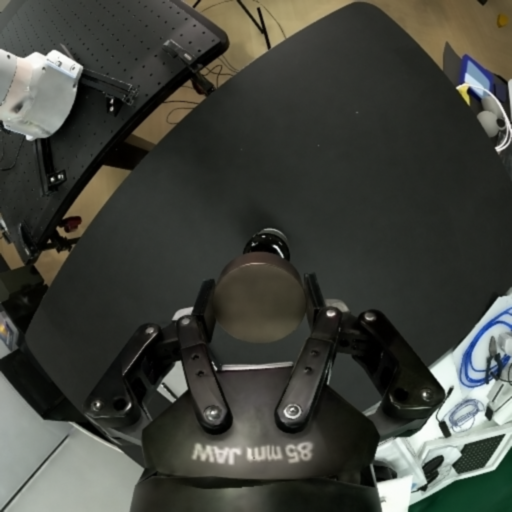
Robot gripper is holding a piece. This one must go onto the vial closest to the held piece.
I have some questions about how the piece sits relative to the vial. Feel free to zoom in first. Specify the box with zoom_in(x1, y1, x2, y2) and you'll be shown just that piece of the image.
zoom_in(200, 150, 400, 350)
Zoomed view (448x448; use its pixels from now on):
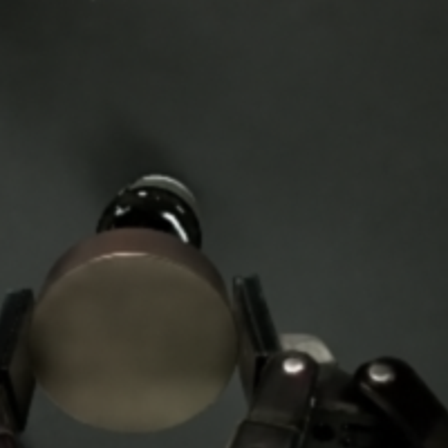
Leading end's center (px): (133, 318)
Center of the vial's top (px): (144, 249)
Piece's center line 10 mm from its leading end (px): (133, 336)
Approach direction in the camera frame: [0.11, -0.18, 0.98]
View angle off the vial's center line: 12.7°
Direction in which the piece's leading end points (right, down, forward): [0.03, -0.37, 0.93]

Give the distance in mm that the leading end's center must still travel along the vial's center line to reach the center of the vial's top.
Hard to tell when looking along the axis: about 135 to 168 mm. A side view would settle it.
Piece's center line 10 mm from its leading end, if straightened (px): (130, 330)
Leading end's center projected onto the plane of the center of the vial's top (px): (162, 224)

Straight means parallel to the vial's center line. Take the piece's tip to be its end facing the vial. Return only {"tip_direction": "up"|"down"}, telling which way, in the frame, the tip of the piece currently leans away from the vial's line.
{"tip_direction": "up"}

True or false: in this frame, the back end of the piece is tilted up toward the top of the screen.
False

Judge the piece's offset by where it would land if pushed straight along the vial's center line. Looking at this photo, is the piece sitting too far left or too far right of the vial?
It's sitting too far right.

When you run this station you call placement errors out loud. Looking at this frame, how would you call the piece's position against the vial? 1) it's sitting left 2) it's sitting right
2

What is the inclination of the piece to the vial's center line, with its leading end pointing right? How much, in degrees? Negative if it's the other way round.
-4.4

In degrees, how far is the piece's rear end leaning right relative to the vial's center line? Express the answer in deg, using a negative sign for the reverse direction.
4.4

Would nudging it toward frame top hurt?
Yes

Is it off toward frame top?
Yes
